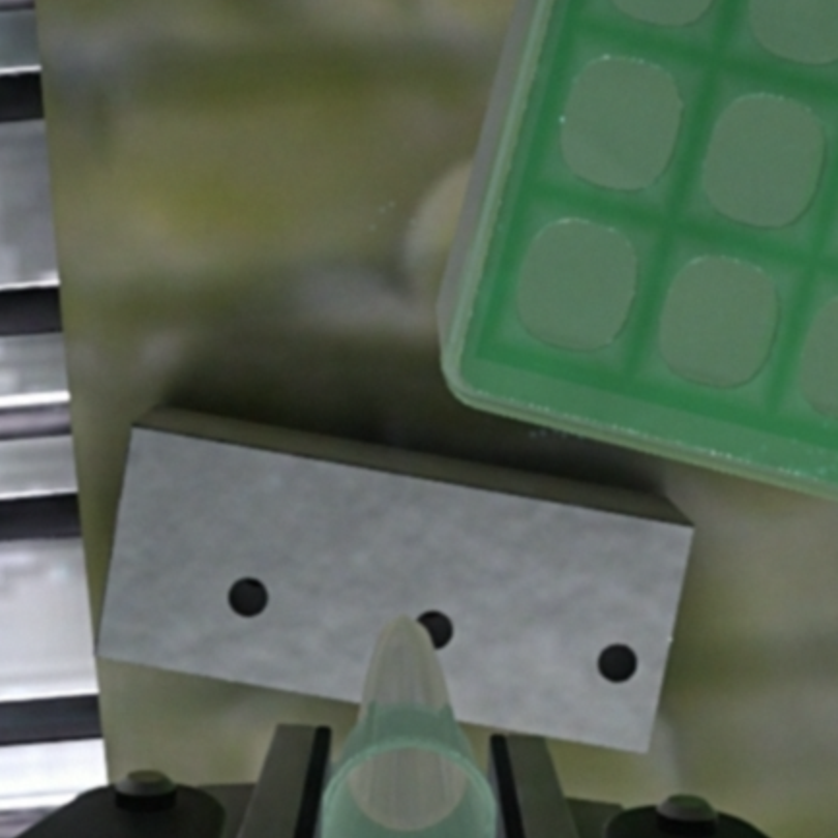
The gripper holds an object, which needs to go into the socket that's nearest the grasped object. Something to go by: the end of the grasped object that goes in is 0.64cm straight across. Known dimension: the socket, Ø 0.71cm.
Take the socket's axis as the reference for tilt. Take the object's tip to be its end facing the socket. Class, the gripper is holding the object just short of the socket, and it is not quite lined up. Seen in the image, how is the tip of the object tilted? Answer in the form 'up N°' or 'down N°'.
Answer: down 7°
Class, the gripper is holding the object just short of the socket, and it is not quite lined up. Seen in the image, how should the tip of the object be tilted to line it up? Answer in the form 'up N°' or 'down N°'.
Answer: up 7°
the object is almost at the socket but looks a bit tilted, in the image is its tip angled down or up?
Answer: its tip is angled down.
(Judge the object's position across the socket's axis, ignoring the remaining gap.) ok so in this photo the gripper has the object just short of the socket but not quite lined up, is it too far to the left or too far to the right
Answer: too far to the left
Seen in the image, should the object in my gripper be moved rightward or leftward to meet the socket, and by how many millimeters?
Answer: Rightward, 5.3 mm
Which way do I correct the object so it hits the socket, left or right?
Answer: right
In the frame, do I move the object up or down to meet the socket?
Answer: down
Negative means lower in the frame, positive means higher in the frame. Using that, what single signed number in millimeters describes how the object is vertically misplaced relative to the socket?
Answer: +3.9 mm
